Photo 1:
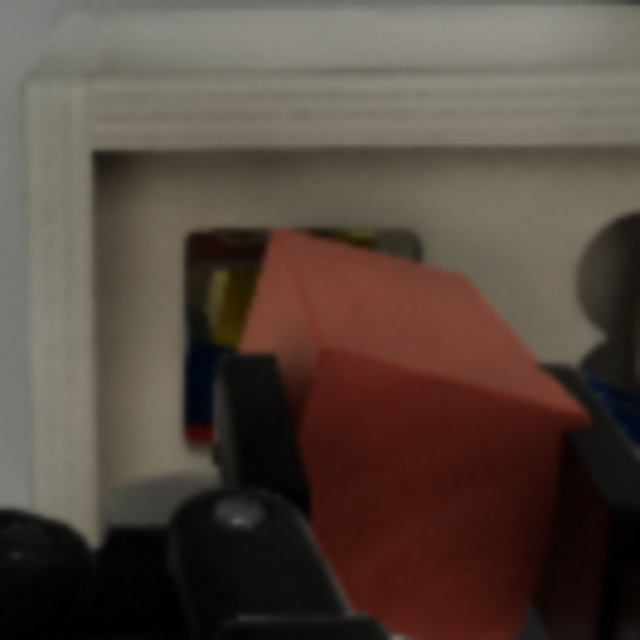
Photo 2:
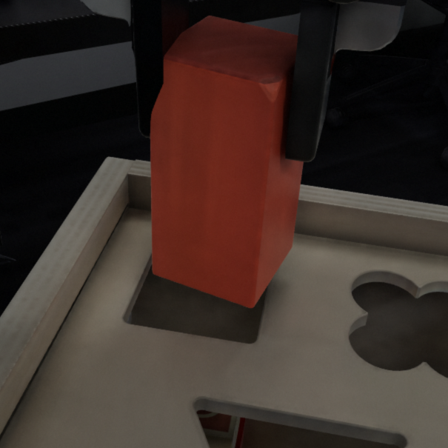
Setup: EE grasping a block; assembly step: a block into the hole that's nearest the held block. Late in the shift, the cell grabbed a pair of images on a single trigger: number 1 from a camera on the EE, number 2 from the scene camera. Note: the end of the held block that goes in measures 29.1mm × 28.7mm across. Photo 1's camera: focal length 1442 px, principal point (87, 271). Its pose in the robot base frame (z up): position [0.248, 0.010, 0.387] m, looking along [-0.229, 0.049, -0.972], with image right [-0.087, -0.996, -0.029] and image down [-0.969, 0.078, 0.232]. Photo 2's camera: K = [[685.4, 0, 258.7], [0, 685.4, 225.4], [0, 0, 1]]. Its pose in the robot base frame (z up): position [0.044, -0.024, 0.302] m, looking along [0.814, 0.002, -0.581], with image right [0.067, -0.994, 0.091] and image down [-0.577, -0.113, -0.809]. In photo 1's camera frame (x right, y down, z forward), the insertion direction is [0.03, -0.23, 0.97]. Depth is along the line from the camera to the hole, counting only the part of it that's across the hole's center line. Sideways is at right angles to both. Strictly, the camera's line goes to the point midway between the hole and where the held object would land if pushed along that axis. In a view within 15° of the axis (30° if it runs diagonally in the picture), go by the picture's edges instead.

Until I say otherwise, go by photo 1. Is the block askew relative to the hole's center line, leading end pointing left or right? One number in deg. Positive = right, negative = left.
+1

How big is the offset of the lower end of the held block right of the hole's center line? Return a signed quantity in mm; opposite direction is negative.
+5.8

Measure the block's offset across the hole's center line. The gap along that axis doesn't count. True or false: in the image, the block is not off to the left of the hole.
True

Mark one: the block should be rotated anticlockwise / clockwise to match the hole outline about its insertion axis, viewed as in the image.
anticlockwise

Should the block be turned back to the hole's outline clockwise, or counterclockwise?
counterclockwise

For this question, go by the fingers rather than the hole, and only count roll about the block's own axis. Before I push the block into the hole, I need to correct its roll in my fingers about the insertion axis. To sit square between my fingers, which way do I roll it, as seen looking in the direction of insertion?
Counterclockwise

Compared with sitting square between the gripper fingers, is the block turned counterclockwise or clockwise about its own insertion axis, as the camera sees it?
Clockwise
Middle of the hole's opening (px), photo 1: (299, 344)
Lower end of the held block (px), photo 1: (342, 344)
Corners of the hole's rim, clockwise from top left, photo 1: (183, 230), (420, 229), (411, 454), (182, 454)
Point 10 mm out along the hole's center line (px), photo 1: (307, 363)
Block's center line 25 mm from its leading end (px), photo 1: (367, 400)
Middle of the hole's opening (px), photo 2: (202, 288)
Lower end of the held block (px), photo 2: (224, 261)
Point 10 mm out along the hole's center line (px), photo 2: (204, 260)
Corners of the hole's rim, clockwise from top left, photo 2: (156, 241), (273, 260), (255, 344), (120, 321)
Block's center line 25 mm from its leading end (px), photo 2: (229, 182)
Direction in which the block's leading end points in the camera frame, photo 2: [-0.07, 0.81, 0.58]
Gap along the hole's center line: 8.7 mm
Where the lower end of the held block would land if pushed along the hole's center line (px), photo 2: (222, 285)
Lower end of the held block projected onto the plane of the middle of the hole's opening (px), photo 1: (334, 327)
